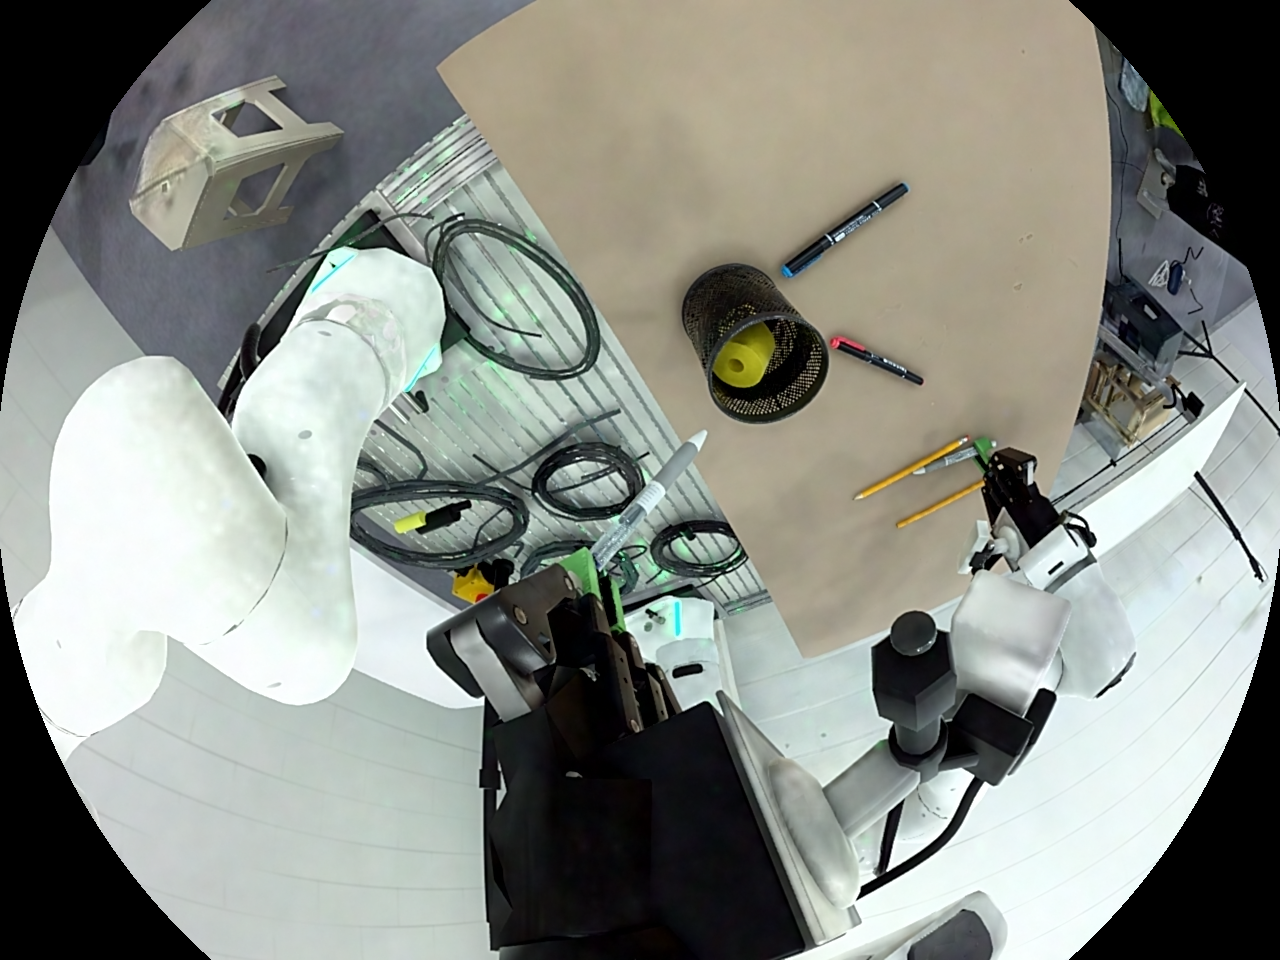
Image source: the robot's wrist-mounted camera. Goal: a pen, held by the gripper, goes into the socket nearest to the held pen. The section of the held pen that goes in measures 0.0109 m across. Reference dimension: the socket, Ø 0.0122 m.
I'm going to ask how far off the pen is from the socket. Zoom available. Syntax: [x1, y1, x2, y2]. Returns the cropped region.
[630, 330, 790, 490]
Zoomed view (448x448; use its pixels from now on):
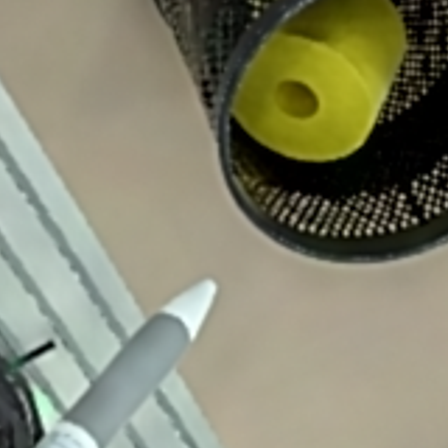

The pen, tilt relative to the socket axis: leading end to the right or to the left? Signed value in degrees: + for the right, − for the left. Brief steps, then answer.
Leading end at x=209, y=284
30 mm back along its center line: x=134, y=374
If it were straight, that would be at x=153, y=387
The difference has a component of 23.5 px to the left
At about 4.98 px/mm, that's 23.5 / 4.98 = 4.7 mm
Its back end leans asin(4.7 / 30) = 9° that way, so its leading end points to the right
Answer: 9

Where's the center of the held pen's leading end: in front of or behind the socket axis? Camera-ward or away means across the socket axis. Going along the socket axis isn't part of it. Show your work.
Leading end at x=209, y=284, socket at x=296, y=99
Gap along the axis ≈ 68.5 mm
Pushed straight in, it lands at x=310, y=97
Its miss has a component of 8.6 px toward the viewer
Scale that way ≈ 2.94 px/mm
Offset = 8.6 / 2.94 = 2.9 mm
Answer: in front

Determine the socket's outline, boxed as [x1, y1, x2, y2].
[273, 79, 319, 119]

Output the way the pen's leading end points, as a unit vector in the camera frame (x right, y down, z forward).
[0.59, -0.66, 0.47]

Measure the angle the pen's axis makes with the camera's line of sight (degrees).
51°

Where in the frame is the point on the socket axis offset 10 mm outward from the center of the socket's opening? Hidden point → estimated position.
x=283, y=123

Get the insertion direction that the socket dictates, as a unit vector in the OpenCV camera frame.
[0.46, -0.75, 0.49]

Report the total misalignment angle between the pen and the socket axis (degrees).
9°
